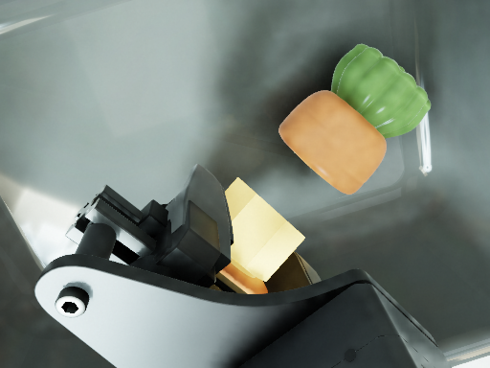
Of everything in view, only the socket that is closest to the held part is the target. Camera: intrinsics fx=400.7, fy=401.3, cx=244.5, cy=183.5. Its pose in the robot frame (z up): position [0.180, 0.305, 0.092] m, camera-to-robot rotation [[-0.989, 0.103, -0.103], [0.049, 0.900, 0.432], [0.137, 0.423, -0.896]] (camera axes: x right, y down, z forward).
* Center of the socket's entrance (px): [312, 163]
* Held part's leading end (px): [271, 206]
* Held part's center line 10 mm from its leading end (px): [251, 229]
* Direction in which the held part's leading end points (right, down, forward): [0.66, -0.75, 0.00]
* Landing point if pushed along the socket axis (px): [308, 166]

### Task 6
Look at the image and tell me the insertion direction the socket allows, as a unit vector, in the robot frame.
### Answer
[-0.68, -0.73, -0.01]

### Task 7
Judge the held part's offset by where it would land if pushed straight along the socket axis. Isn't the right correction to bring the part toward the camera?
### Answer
No

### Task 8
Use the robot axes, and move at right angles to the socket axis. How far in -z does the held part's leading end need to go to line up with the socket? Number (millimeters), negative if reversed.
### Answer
16

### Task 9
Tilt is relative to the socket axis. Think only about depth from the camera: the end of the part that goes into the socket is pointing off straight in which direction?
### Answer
Away from the camera

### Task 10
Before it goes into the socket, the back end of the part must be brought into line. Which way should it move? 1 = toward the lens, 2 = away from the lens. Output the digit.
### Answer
2

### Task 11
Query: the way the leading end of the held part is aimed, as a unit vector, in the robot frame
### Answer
[-0.73, -0.64, -0.22]

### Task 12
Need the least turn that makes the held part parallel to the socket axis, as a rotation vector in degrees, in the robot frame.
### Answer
[-9, 8, 6]

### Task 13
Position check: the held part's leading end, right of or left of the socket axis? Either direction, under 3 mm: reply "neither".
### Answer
neither
